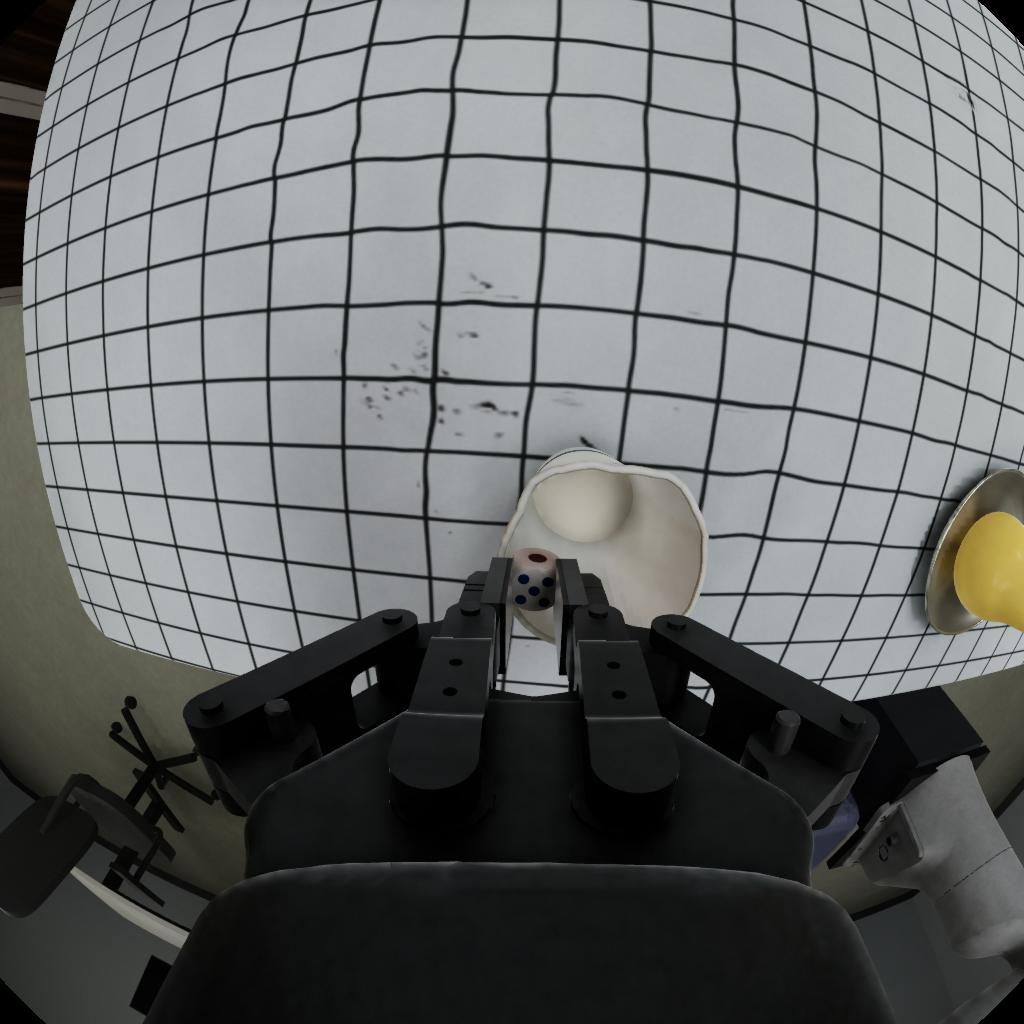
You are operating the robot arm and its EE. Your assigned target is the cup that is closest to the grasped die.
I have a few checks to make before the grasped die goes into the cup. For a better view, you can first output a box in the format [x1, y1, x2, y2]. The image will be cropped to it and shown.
[240, 230, 870, 860]
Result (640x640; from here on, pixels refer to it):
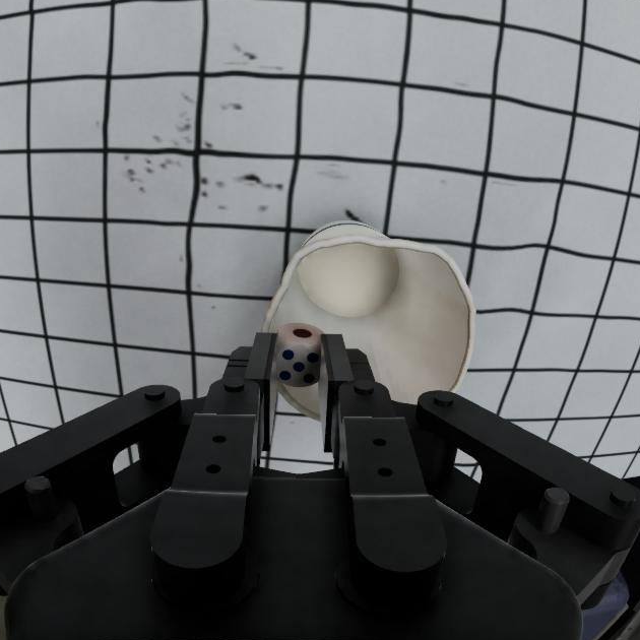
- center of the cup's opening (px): x=375, y=338
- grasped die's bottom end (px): x=299, y=343
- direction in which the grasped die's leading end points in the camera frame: [0.05, -0.37, 0.93]
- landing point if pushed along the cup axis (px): x=299, y=341

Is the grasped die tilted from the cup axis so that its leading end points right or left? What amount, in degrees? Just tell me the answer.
0 degrees

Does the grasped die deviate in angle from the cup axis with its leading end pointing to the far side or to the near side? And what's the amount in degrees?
far side, 1 degree
